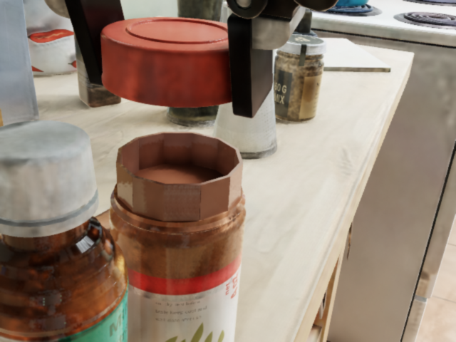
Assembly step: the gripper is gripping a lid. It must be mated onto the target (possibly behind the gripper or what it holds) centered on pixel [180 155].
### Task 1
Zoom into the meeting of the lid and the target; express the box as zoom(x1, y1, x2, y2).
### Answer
zoom(90, 0, 340, 250)
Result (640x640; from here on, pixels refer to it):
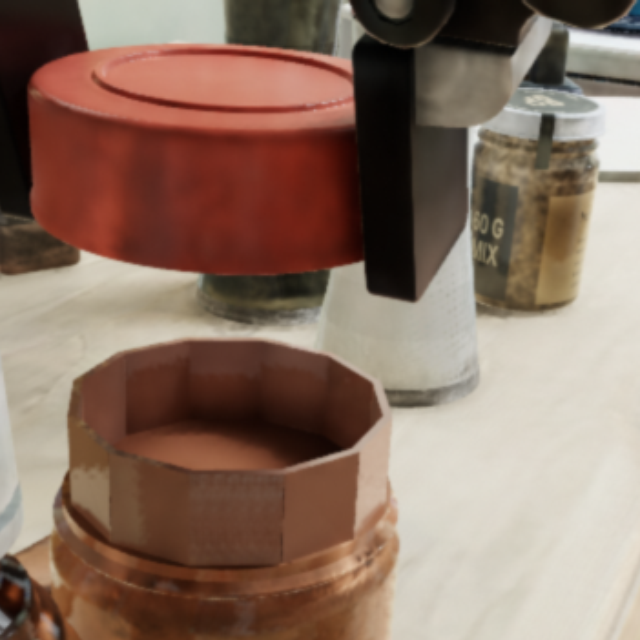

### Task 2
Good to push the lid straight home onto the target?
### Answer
No. Shift the lid 1.1 mm right and 5.4 mm toward the camera. Then slide it straight on.
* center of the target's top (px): x=232, y=397
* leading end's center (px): x=227, y=209
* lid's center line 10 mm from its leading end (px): x=228, y=141
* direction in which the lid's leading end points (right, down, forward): [-0.07, 0.88, 0.46]
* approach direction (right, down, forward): [-0.06, 0.89, 0.45]
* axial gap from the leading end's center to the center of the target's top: 28.0 mm
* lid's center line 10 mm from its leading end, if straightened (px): x=228, y=141
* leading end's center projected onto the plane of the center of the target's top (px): x=225, y=382
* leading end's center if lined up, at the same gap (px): x=234, y=220
